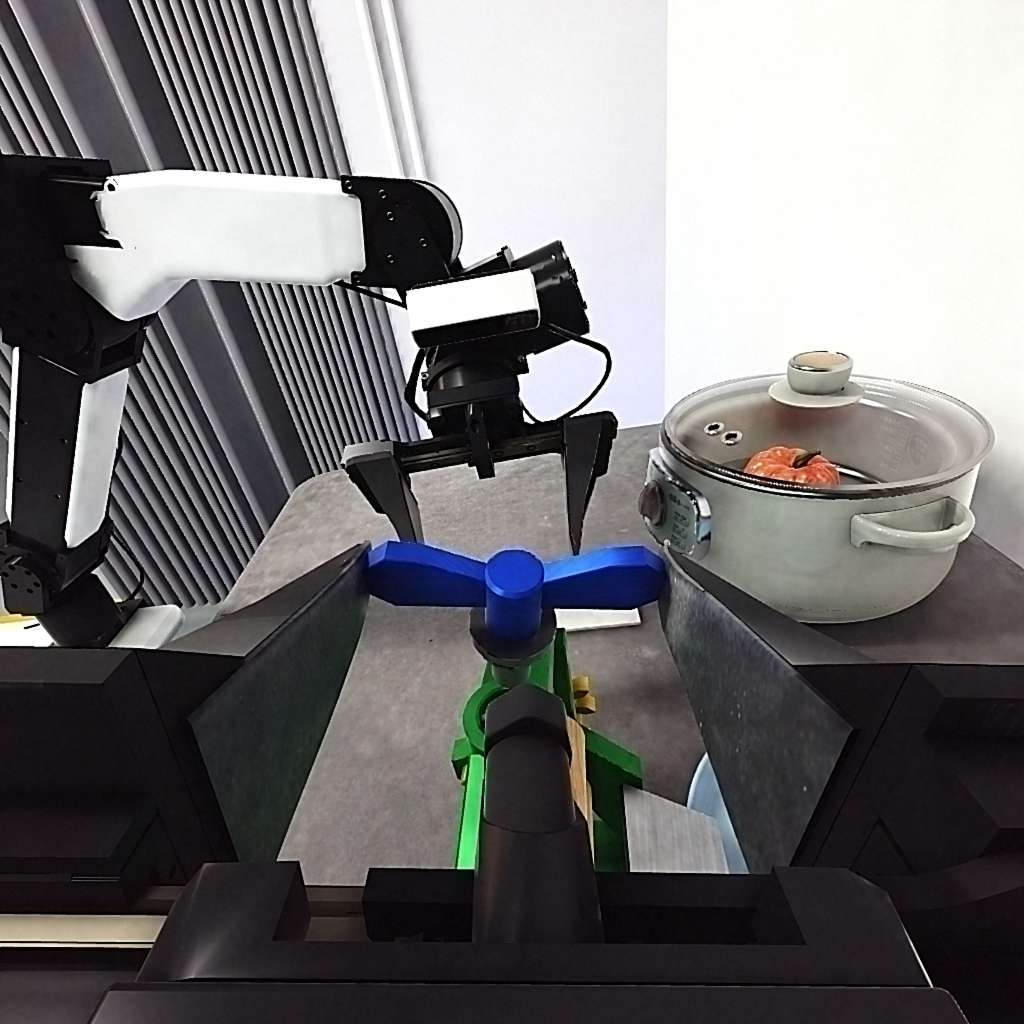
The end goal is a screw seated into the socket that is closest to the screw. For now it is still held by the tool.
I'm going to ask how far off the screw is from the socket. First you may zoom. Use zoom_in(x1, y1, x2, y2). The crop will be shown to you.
zoom_in(390, 530, 630, 770)
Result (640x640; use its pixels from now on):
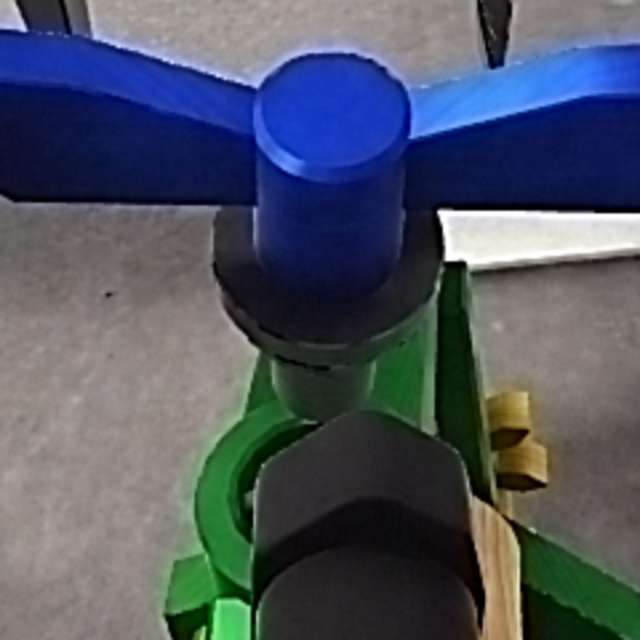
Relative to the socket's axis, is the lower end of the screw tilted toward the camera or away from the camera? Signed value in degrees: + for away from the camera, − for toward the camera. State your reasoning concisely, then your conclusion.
Lower end at x=322, y=379
50 mm back along its center line: x=332, y=123
If it were straight, that would be at x=248, y=36
The difference has a component of 84.6 px toward the camera
At about 6.25 px/mm, that's 84.6 / 6.25 = 13.5 mm
Its back end leans asin(13.5 / 50) = 16° that way, so its lower end points away from the camera
So: 16
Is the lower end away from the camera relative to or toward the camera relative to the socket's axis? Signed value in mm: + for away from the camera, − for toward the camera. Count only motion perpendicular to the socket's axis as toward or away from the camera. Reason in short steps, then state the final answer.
Lower end at x=322, y=379, socket at x=313, y=484
Gap along the axis ≈ 15.2 mm
Pushed straight in, it lands at x=340, y=463
Its miss has a component of 13.3 px away from the camera
Scale that way ≈ 6.8 px/mm
Offset = 13.3 / 6.8 = 2.0 mm
So: 2.0
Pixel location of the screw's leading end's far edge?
x=313, y=334
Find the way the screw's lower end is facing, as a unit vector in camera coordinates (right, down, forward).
[-0.02, 0.69, 0.72]
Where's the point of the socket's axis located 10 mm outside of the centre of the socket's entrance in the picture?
x=301, y=430
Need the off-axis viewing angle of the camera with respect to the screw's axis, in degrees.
27 degrees
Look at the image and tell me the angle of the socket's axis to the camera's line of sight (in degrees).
38 degrees
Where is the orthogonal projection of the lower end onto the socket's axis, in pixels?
x=294, y=400
